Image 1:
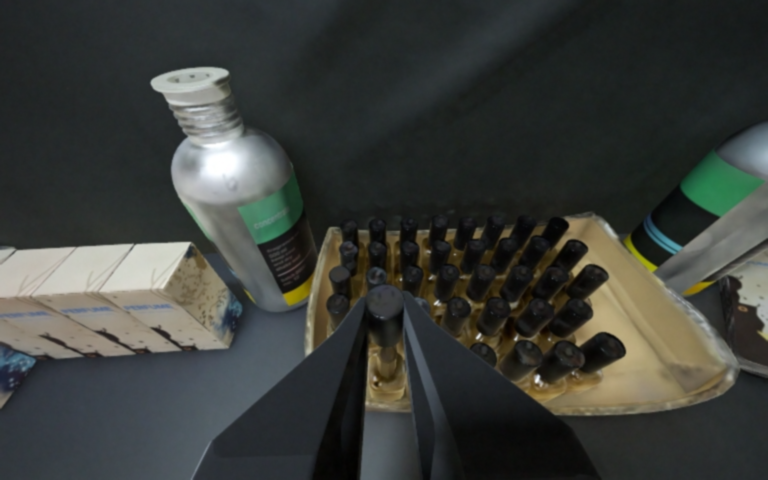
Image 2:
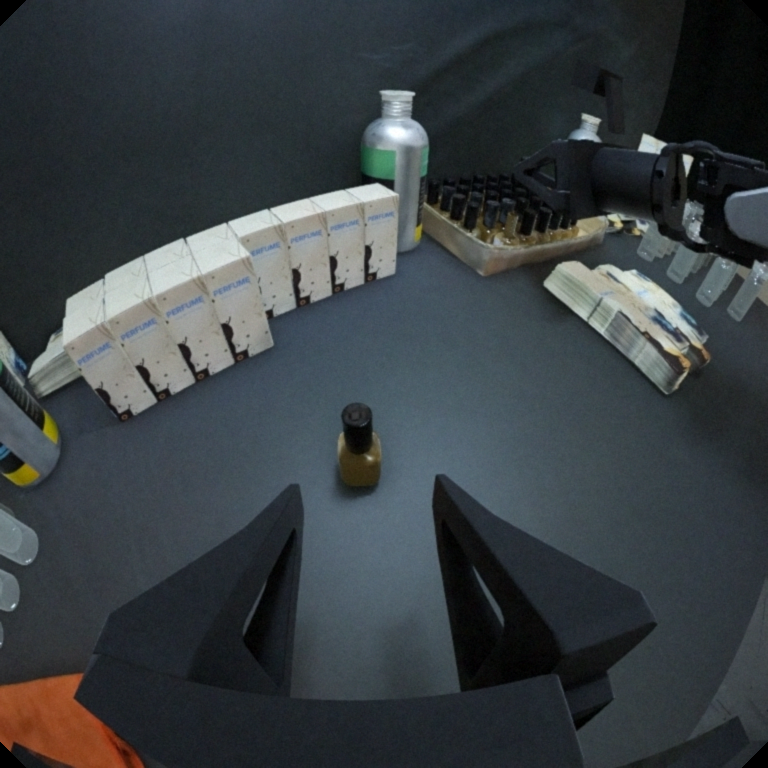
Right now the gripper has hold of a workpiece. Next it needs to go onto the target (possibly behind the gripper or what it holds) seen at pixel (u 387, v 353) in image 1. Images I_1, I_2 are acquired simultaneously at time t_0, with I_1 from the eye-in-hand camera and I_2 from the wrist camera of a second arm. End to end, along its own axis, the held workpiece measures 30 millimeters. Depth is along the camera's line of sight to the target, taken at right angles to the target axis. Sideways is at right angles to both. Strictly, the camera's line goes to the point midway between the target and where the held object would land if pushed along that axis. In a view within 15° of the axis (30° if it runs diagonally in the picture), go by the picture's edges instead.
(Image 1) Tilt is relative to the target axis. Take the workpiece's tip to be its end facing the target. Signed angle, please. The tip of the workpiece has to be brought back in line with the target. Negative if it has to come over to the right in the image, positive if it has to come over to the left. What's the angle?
2°
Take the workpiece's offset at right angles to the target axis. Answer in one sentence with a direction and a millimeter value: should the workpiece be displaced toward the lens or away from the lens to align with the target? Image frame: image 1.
It should be displaced 4.4 mm away from the lens.
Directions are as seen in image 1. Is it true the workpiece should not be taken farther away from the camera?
No
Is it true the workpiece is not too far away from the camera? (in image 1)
Yes
